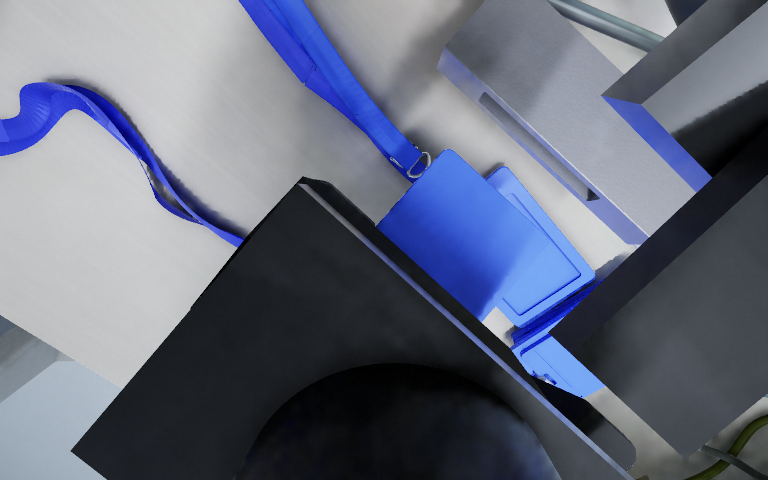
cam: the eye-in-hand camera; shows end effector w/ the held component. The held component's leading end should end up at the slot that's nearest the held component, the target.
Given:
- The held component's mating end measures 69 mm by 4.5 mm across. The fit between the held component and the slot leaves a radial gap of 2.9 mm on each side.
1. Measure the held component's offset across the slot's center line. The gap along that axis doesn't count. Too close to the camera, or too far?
Too far.
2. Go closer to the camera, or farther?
Closer.
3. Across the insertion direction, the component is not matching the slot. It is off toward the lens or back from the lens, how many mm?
Back from the lens, 2 mm.
